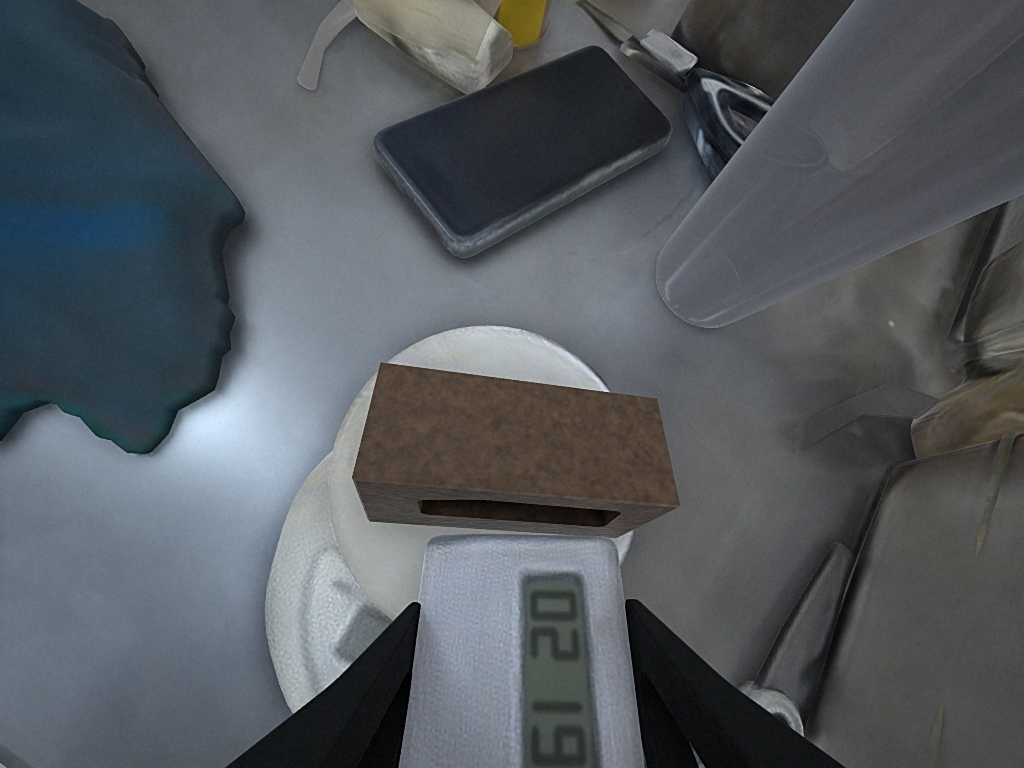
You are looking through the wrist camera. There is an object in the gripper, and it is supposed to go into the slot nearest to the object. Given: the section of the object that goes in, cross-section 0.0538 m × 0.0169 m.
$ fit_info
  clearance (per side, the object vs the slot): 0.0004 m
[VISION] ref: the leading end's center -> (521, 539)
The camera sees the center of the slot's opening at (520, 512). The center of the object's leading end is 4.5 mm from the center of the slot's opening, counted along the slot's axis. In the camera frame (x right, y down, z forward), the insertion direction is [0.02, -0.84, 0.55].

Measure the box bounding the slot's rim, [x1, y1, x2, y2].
[418, 499, 618, 526]

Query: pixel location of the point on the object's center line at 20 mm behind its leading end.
(521, 620)

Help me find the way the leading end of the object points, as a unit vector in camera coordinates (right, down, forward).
[0.02, -0.83, 0.55]

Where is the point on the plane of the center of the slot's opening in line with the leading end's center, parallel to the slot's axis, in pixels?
(521, 523)

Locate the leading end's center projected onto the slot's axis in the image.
(520, 529)

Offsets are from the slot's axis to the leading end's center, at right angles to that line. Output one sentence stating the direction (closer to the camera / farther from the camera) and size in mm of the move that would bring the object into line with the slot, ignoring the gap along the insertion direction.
Move it 10.9 mm closer to the camera.

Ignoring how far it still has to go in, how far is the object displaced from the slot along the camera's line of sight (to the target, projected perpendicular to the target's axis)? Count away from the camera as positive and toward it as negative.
+10.9 mm

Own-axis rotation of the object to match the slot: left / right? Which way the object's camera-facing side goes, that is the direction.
Right

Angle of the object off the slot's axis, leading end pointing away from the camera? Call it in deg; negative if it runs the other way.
+0.4
